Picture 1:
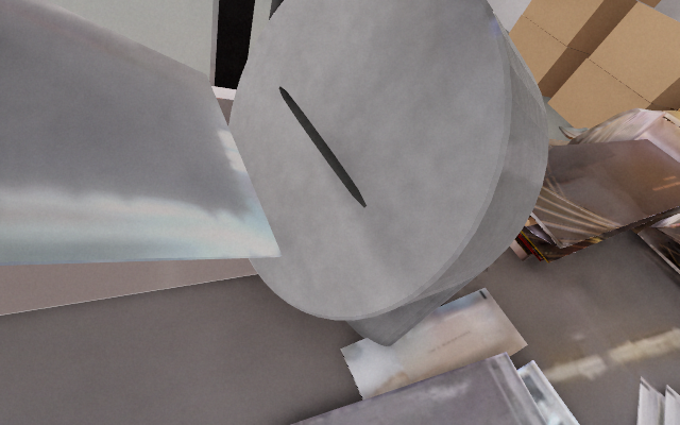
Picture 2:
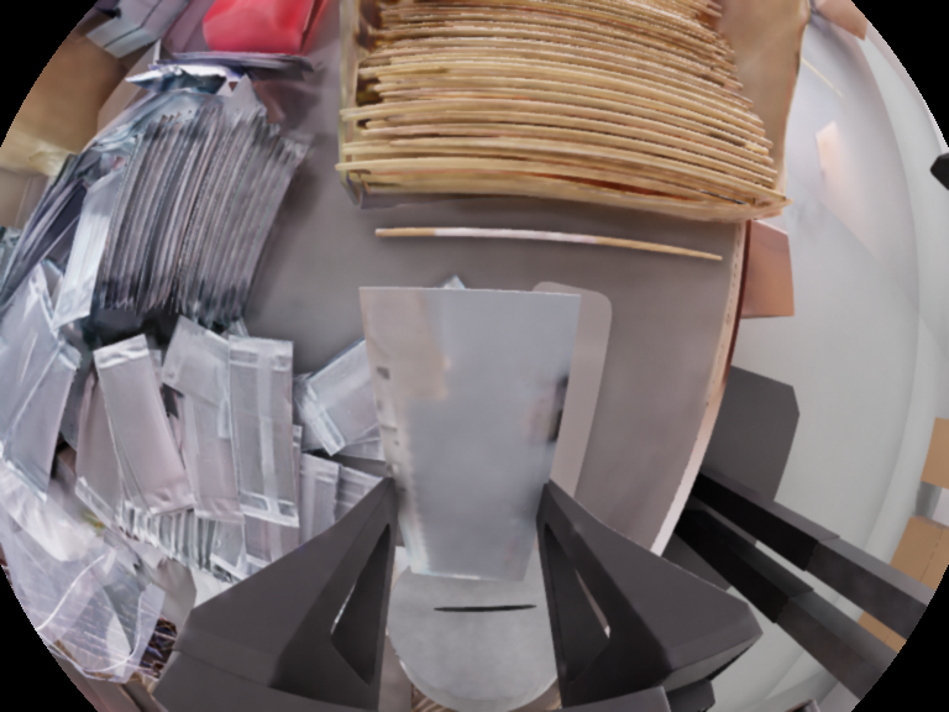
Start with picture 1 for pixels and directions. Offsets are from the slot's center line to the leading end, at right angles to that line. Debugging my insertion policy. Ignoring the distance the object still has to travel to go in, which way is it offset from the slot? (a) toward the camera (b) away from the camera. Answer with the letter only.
a
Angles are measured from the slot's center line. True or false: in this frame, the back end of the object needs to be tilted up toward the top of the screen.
False
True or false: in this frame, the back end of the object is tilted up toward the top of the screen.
True
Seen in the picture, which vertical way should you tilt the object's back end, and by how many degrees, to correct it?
Down, 5.0°
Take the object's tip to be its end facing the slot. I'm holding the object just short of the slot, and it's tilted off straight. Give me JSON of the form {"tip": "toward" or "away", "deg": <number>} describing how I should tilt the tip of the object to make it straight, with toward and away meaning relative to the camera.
{"tip": "toward", "deg": 3.6}
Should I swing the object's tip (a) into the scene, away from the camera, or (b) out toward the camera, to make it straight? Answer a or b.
b
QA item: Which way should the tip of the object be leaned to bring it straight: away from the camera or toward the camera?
The tip should be leaned 3.6° toward the camera.
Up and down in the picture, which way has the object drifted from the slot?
Down
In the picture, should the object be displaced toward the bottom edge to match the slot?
No
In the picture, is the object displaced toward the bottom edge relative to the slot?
Yes
